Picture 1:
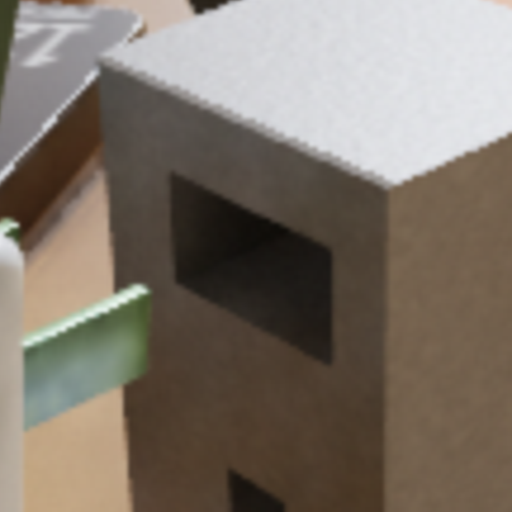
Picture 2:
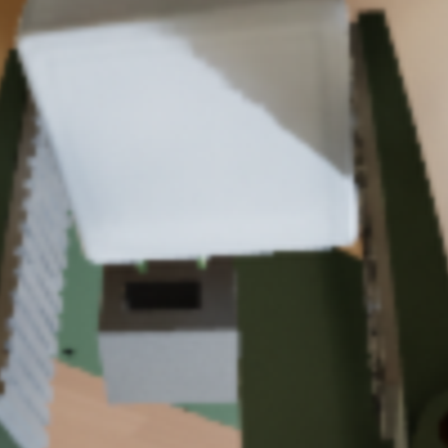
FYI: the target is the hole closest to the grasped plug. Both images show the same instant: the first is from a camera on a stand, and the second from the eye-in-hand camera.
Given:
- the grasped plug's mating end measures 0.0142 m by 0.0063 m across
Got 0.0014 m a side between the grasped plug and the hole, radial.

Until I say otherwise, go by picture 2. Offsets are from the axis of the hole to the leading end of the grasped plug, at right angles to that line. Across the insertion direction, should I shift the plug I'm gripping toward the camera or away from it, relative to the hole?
I should shift it away from the camera.
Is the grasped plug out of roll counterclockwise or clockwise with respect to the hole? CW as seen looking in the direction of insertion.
Clockwise
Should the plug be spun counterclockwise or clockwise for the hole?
Counterclockwise
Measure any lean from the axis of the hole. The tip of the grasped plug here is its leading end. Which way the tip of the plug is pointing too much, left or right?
It points too much to the right.
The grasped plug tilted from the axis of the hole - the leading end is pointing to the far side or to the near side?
Far side
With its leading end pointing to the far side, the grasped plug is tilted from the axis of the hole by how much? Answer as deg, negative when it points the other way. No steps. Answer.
4.0
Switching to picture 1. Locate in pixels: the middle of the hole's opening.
(248, 266)
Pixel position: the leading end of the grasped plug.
(77, 294)
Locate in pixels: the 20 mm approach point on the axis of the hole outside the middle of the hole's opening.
(15, 372)
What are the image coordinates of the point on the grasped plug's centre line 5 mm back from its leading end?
(22, 318)
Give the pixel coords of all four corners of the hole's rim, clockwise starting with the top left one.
(168, 169), (332, 249), (333, 368), (174, 282)
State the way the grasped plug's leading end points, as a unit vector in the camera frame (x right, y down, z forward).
[0.77, -0.37, 0.52]
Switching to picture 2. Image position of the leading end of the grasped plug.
(172, 259)
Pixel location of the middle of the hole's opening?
(161, 295)
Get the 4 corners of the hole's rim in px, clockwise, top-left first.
(124, 282), (199, 279), (200, 309), (122, 311)
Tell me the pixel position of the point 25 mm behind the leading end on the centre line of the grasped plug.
(152, 175)
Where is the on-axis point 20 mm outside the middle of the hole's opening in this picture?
(156, 228)
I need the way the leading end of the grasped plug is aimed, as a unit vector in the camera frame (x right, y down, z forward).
[0.20, 0.71, 0.67]
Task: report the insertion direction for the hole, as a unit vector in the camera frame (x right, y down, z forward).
[0.09, 0.77, 0.63]
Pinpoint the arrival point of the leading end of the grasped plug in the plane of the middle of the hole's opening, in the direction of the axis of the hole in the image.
(175, 300)
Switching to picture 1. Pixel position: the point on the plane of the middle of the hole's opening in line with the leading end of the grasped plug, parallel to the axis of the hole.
(219, 231)
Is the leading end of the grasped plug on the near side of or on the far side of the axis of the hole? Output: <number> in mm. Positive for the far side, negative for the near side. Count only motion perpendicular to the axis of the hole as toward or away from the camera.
2
